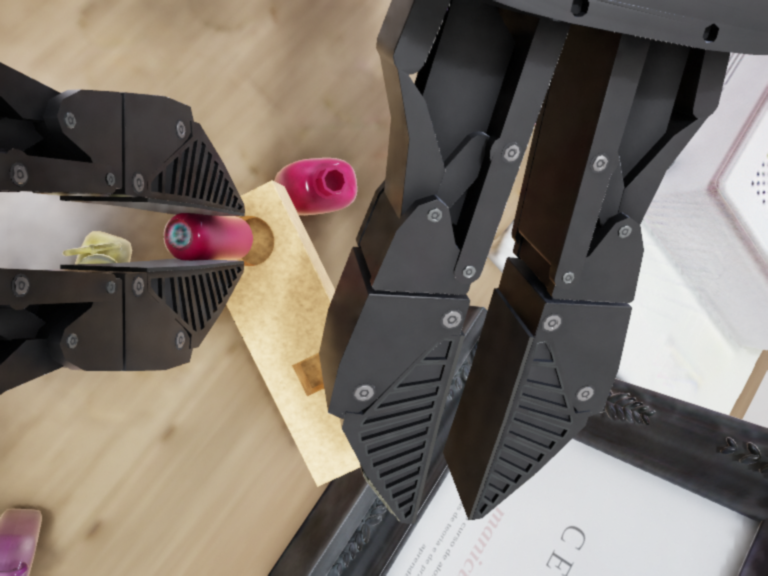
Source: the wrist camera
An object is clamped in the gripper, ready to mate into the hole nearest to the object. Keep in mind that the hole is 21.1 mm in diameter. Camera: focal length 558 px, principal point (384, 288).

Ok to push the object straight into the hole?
No. Swing the object's tail end 13° nearer to the camera, pivoting on its leading end. Move the object 5.0 mm nearer to the camera. Then slide it straight in.
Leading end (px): (233, 238)
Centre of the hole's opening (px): (249, 241)
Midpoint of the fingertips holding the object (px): (208, 237)
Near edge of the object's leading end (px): (253, 238)
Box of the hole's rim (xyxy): [224, 215, 274, 266]
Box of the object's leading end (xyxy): [214, 216, 253, 260]
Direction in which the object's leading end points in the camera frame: [0.25, -0.07, 0.97]
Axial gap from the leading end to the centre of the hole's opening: 5.4 mm
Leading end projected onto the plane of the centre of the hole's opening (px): (237, 238)
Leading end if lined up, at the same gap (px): (245, 241)
